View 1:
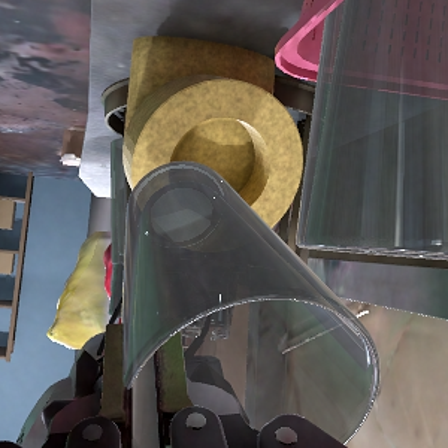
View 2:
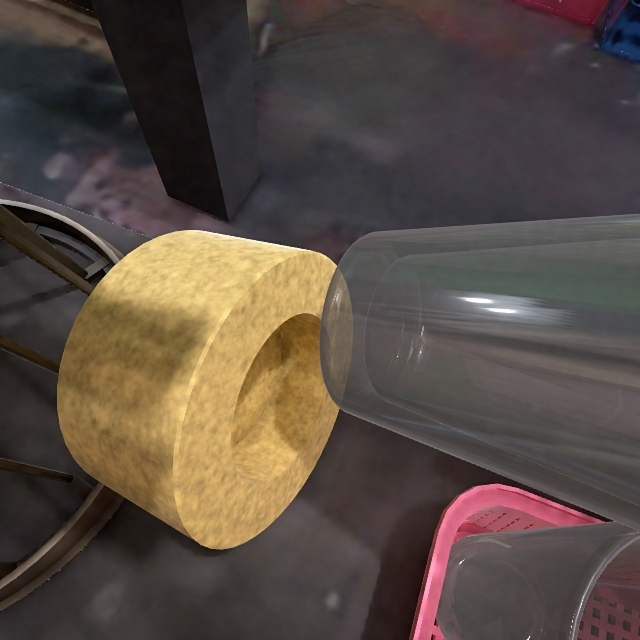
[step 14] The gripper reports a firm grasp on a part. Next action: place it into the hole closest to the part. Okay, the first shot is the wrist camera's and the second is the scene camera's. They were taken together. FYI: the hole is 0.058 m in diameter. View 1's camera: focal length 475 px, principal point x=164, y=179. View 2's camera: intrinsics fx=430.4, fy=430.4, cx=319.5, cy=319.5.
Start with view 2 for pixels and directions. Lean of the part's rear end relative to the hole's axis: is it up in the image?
yes
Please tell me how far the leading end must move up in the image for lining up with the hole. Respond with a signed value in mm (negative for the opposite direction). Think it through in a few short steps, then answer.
Leading end at x=366, y=323, hole at x=289, y=398
Gap along the axis ≈ 21.8 mm
Pushed straight in, it lands at x=304, y=307
Its miss has a component of 91.1 px up in the image
Scale that way ≈ 3.06 px/mm
Offset = 91.1 / 3.06 = 29.8 mm
Answer: -29.8
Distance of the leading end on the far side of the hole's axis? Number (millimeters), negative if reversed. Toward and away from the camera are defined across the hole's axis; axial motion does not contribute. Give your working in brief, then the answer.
View 2: leading end at x=366, y=323, hole at x=289, y=398
View 1: leading end at x=179, y=209, hole at x=220, y=170
Let g be the gap along the axis, d the offset away from view 2's camera, and s the offset downward in view 2
s ≈ -29.7 mm
In view 2 it looks 13.9 mm out along the axis: 0.89 g + 0.46 d + 0.05 s = 13.9
In view 1 it looks -3.0 mm out along the axis: 0.38 g - 0.71 d + 0.59 s = -3.0
Solving: g = 21.8 mm, d = -8.8 mm
Answer: -8.8
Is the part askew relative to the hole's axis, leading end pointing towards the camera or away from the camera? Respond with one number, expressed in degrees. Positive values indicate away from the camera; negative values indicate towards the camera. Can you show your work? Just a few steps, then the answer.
If it were straight, the part would be seen about 70° from end-on
It's seen about 63° from end-on
Its rear end leans 70 - 63 = 7° towards the camera, so its leading end points away from the camera
Answer: 7
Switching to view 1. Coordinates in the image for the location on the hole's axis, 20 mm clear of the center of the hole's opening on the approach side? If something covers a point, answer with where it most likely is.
x=231, y=179
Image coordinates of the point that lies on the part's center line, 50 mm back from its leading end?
x=199, y=264
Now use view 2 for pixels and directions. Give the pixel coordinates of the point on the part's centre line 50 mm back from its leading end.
x=554, y=353
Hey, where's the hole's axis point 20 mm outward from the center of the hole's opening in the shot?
x=342, y=417
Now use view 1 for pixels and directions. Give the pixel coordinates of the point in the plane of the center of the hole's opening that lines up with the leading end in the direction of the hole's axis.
x=170, y=196
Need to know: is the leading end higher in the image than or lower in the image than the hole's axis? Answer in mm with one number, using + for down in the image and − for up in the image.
13.7
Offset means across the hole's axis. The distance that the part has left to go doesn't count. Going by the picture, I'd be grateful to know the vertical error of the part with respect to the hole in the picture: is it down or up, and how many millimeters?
Down, 13.7 mm
